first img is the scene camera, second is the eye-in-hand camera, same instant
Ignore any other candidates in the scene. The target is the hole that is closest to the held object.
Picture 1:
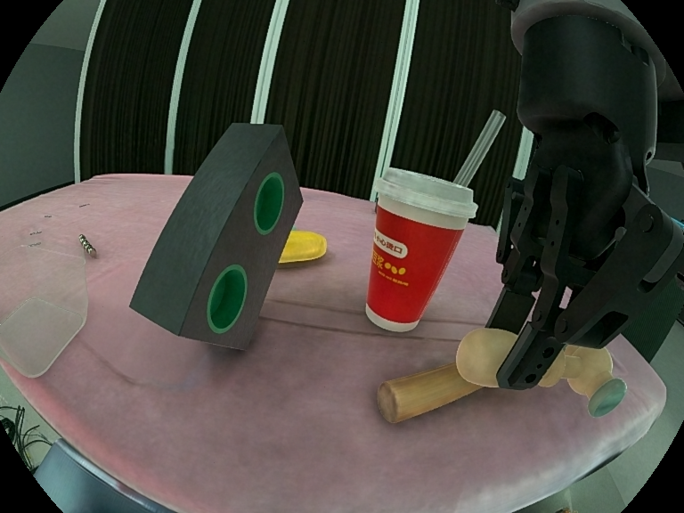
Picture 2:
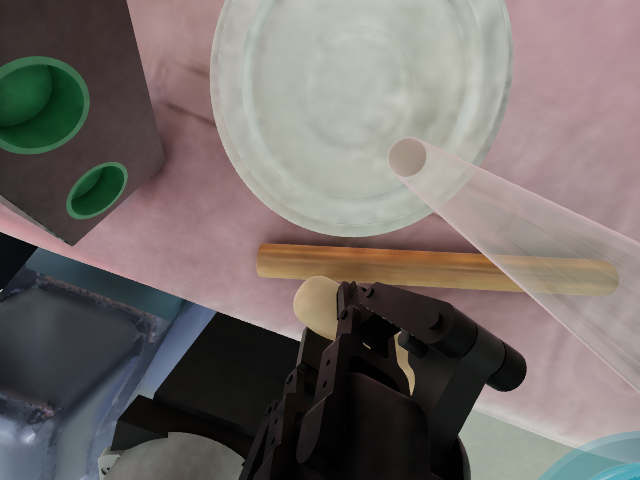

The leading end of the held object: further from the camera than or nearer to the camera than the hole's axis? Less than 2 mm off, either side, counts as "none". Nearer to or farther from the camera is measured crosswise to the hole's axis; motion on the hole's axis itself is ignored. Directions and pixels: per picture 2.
nearer
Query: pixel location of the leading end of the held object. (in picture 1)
x=460, y=352
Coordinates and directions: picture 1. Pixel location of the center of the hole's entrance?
x=228, y=299
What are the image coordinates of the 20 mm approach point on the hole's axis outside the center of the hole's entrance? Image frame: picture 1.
x=260, y=310
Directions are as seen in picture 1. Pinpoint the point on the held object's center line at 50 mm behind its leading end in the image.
x=530, y=363
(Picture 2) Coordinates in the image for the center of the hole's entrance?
x=99, y=191
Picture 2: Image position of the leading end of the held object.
x=299, y=289
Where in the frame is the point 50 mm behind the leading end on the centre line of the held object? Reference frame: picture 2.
x=363, y=330
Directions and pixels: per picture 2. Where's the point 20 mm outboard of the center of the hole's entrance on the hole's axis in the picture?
x=131, y=210
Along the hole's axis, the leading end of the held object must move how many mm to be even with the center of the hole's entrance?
128.6 mm
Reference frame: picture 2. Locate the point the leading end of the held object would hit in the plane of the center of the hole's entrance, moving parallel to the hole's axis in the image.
x=113, y=170
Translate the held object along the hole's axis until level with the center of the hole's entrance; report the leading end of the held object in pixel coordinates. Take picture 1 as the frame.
x=242, y=294
